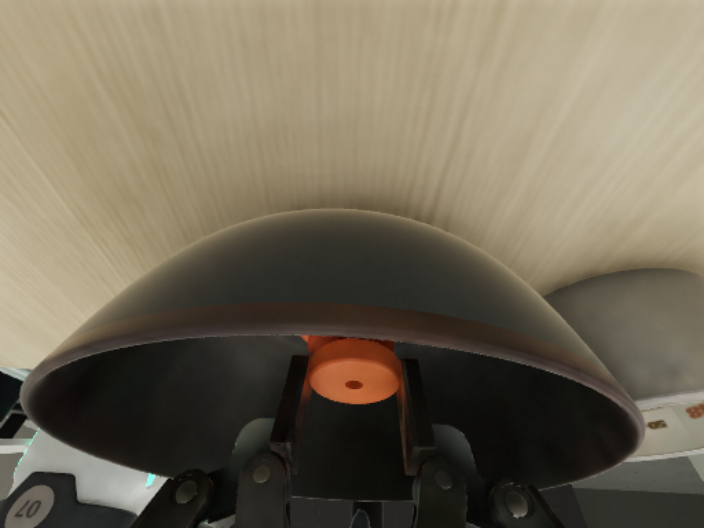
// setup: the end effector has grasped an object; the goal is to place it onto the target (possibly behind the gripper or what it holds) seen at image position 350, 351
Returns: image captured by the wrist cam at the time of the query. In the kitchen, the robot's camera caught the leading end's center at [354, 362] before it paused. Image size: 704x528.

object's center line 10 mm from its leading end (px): [354, 384]
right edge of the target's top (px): [392, 352]
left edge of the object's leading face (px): [311, 360]
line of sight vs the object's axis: 60 deg
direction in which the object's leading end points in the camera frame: [0.04, -0.67, 0.74]
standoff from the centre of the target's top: 3.6 mm
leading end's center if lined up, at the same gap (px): [349, 358]
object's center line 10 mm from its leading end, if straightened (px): [354, 385]
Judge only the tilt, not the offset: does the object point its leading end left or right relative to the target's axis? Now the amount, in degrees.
0 deg
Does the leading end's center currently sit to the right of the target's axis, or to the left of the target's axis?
right
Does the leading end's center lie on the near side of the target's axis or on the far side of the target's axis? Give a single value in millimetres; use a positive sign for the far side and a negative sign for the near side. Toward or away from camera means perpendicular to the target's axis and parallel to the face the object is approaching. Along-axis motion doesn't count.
2.7
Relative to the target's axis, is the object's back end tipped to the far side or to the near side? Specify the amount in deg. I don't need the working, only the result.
4 deg to the near side
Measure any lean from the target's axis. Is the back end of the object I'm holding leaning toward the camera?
Yes.
